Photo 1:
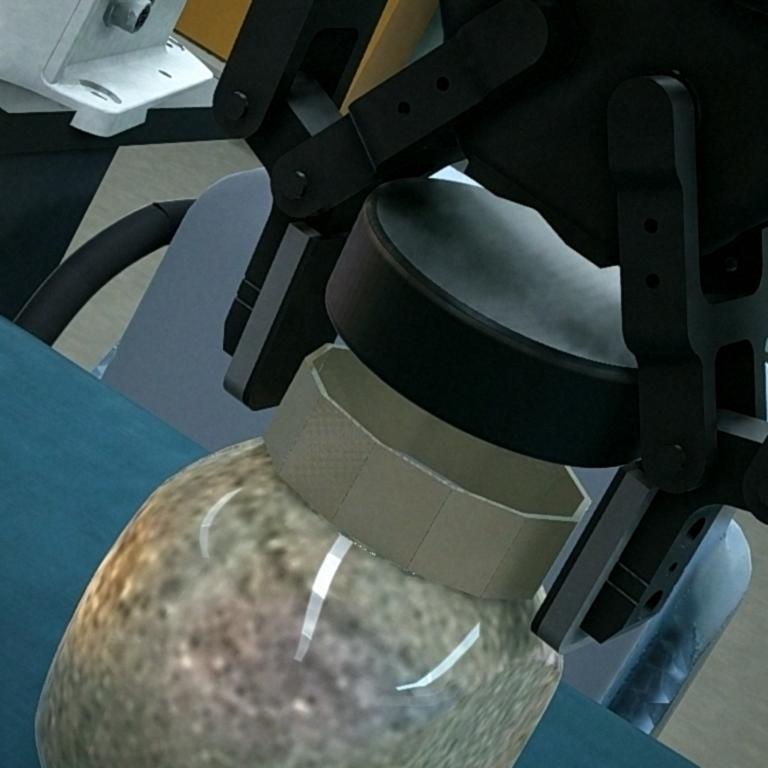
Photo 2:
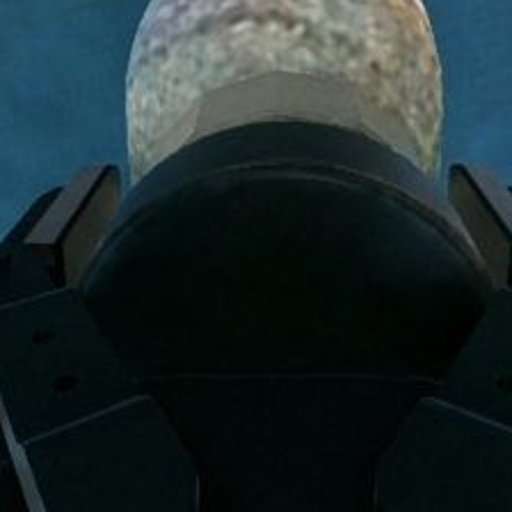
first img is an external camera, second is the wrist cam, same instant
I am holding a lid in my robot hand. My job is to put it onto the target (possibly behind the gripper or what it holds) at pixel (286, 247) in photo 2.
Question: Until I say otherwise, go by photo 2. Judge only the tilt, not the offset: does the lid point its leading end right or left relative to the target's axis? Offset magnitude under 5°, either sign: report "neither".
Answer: neither
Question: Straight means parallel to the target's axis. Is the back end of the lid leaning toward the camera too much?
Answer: Yes
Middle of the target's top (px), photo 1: [449, 430]
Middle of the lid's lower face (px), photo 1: [490, 365]
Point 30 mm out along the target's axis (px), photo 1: [529, 290]
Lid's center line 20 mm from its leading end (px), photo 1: [536, 271]
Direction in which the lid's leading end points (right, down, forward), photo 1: [-0.39, 0.82, 0.41]
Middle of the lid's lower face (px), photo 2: [285, 300]
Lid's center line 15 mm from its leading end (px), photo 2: [285, 355]
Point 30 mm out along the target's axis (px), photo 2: [289, 369]
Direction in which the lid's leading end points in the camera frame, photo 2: [0.01, -0.24, 0.97]
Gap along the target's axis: 14.3 mm
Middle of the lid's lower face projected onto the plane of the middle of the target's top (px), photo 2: [284, 248]
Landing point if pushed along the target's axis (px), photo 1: [452, 431]
